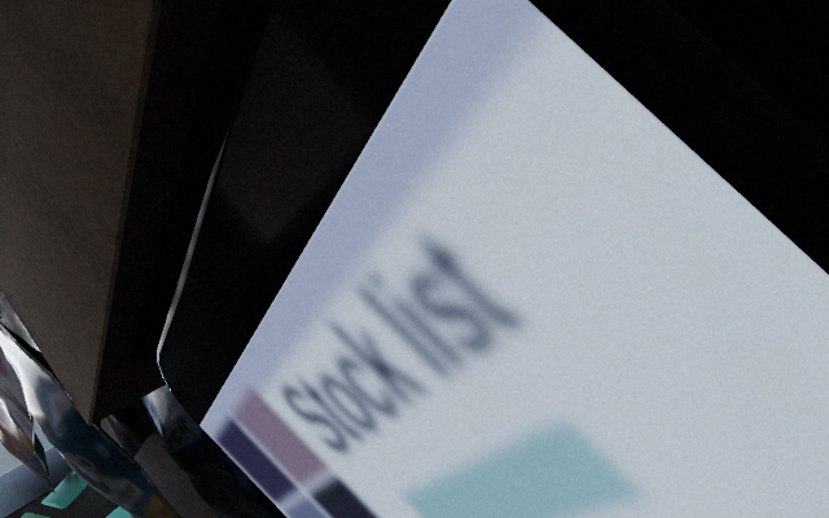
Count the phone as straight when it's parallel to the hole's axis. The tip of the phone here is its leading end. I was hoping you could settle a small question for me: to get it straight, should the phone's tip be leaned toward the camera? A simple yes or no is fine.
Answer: No

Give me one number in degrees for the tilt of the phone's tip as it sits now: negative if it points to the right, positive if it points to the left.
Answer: +6.8°

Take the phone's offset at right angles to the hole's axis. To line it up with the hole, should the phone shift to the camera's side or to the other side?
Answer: the other side

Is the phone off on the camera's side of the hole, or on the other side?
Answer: the camera's side
